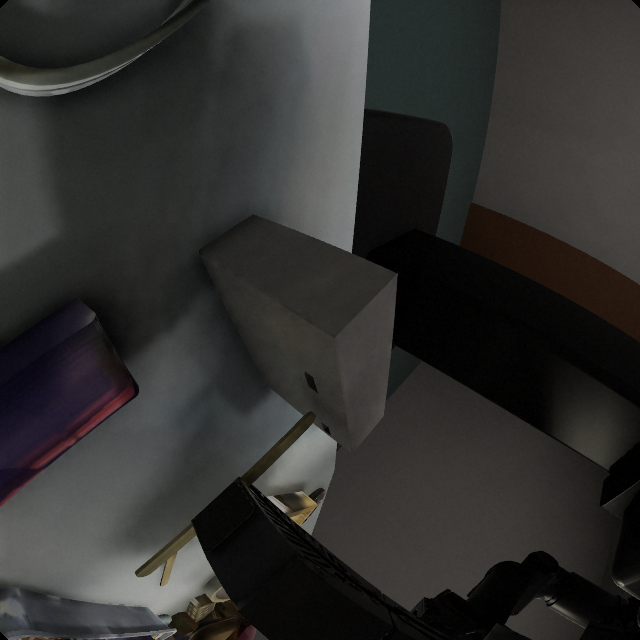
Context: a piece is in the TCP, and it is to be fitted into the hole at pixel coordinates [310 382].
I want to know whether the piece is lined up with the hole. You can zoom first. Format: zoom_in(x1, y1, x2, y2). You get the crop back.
zoom_in(240, 330, 370, 460)
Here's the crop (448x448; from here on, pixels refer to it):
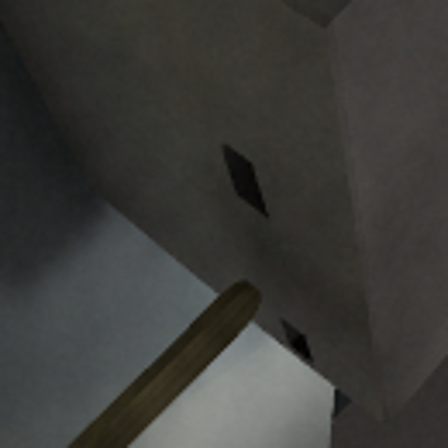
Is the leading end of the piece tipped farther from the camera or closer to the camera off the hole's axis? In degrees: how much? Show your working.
If it were straight, the piece would be seen about 79° from end-on
It's seen about 79° from end-on
Its back end leans 79 - 79 = 0°
So: 0°
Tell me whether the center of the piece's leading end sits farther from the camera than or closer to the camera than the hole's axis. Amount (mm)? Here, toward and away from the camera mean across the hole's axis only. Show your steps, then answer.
Leading end at x=255, y=288, hole at x=243, y=179
Gap along the axis ≈ 4.4 mm
Pushed straight in, it lands at x=279, y=263
Its miss has a component of 36.8 px farther from the camera
Scale that way ≈ 2.09 px/mm
Offset = 36.8 / 2.09 = 17.6 mm
So: farther, 17.6 mm
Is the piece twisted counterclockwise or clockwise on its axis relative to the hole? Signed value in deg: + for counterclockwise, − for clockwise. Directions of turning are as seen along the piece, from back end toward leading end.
1
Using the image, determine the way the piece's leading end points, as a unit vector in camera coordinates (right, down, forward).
[0.67, -0.62, 0.41]
